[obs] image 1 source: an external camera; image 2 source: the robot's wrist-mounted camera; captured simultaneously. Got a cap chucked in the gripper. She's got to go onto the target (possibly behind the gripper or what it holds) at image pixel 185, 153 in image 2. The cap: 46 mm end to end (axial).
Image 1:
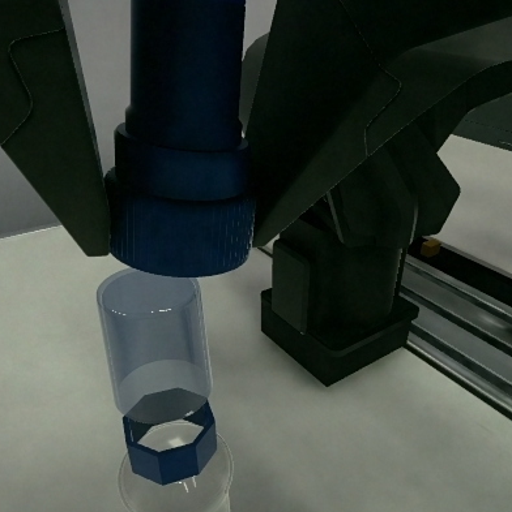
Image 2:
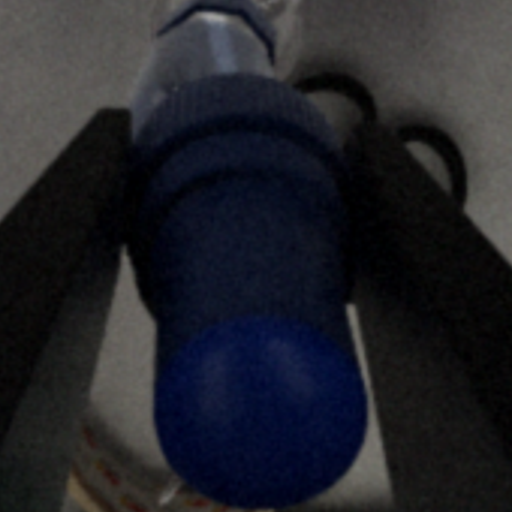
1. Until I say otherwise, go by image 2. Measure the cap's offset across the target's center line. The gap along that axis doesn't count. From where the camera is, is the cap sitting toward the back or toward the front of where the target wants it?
front
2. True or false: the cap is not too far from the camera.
True
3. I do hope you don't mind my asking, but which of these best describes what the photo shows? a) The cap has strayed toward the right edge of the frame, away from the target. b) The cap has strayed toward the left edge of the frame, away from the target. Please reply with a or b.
a
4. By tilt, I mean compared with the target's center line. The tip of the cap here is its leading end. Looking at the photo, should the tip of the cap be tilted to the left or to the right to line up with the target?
To the right.
